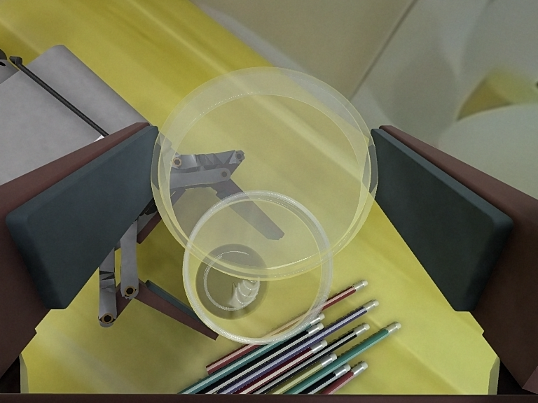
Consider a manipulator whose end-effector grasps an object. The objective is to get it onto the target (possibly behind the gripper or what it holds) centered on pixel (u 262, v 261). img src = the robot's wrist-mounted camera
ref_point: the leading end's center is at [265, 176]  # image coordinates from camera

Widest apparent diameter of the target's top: 156 px
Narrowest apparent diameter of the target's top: 149 px
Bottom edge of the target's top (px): [261, 345]
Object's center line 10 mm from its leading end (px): [264, 165]
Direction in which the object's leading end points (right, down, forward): [0.00, 0.28, 0.96]
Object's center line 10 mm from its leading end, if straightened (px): [270, 165]
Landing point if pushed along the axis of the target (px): [252, 203]
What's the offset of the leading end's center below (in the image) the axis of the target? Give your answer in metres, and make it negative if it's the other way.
-0.0261
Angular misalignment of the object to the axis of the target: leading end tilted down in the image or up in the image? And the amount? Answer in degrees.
1.5 deg up
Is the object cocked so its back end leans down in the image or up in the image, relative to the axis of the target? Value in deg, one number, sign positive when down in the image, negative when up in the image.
1.5
